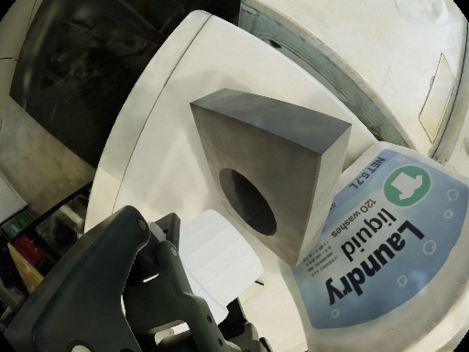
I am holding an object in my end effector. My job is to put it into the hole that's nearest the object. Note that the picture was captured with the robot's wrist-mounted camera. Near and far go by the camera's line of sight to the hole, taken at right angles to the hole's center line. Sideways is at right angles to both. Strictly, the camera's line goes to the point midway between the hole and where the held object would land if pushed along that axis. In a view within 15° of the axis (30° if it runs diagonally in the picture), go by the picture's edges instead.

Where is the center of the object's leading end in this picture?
(235, 241)
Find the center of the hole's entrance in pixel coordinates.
(245, 203)
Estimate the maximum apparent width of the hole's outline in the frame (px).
83
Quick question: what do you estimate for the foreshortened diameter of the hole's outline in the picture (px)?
31
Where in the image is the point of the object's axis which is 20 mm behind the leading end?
(212, 259)
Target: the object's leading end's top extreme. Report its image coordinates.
(209, 209)
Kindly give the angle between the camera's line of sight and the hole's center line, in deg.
69
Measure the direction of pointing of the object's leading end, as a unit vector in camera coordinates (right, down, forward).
[0.75, -0.53, 0.38]
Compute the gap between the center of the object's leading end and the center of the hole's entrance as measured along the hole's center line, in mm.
22.6
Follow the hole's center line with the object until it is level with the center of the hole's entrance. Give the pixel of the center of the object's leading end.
(258, 221)
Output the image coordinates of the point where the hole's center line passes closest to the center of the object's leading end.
(220, 222)
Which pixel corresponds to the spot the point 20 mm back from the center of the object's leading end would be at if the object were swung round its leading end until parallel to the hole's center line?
(212, 259)
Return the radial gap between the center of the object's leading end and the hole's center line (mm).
16.3
